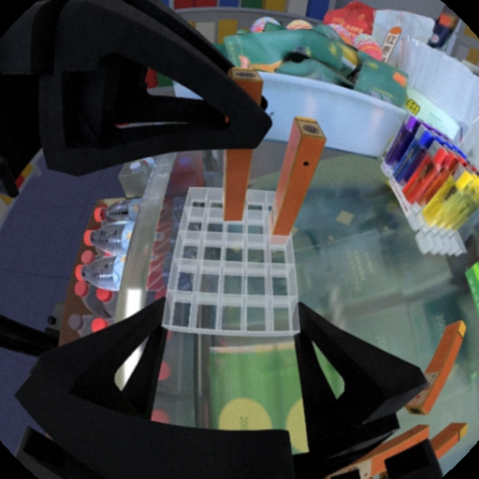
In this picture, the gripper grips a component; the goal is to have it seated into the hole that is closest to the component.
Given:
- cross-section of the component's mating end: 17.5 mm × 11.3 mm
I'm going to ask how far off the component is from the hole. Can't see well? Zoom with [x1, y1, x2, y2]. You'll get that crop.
[180, 130, 320, 270]
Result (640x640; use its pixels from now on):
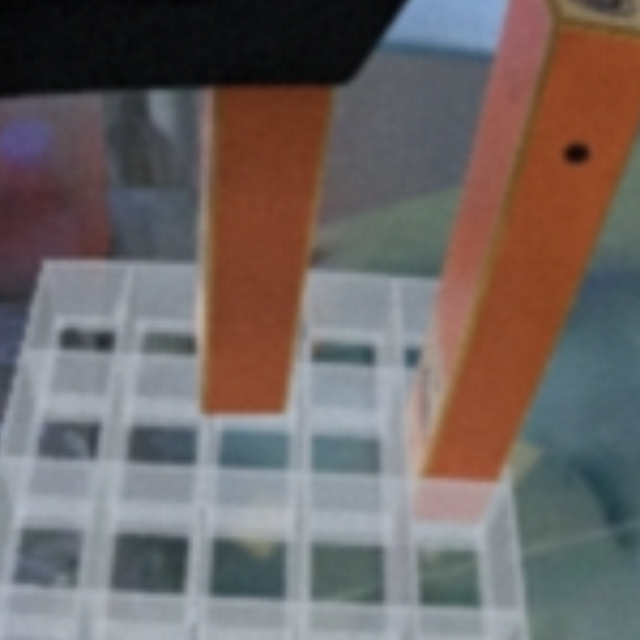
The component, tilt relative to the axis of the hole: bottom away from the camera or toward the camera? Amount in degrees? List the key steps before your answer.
If it were straight, the component would be seen about 41° from end-on
It's seen about 40° from end-on
Its tail end leans 41 - 40 = 1° toward the camera, so its bottom points away from the camera
Answer: 1 degree away
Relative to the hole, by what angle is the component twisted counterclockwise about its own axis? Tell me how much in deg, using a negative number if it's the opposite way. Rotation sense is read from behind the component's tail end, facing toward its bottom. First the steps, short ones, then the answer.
Across its bottom, its midline runs from (197, 366) to (281, 364)
Matched to the hole, that would run from (197, 362) to (281, 368)
So it's rolled about 7° counterclockwise
Answer: 7
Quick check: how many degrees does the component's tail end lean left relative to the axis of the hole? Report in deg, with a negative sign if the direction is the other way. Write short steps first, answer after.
Bottom at (239, 365)
30 mm back along its center line: (254, 194)
If it were straight, that would be at (248, 192)
The difference has a component of 5.5 px right
At about 8.98 px/mm, that's 5.5 / 8.98 = 0.6 mm
Its tail end leans asin(0.6 / 30) = 1° that way, so its bottom points left
Answer: -1
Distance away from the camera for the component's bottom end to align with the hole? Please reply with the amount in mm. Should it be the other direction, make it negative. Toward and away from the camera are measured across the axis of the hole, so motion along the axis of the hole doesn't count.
-2.5
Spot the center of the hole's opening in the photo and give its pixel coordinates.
(256, 413)
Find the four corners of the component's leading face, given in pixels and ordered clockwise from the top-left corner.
(195, 318), (275, 317), (287, 416), (200, 418)
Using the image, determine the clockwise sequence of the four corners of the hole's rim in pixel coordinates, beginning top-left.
(213, 360), (304, 366), (303, 471), (205, 465)
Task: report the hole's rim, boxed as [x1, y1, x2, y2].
[205, 360, 304, 471]
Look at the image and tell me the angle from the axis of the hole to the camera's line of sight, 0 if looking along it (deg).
38
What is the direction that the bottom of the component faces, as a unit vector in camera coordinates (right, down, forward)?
[-0.08, 0.53, 0.84]
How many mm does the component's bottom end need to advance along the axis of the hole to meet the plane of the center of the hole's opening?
7.1 mm
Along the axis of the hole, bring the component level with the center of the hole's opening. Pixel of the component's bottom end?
(237, 398)
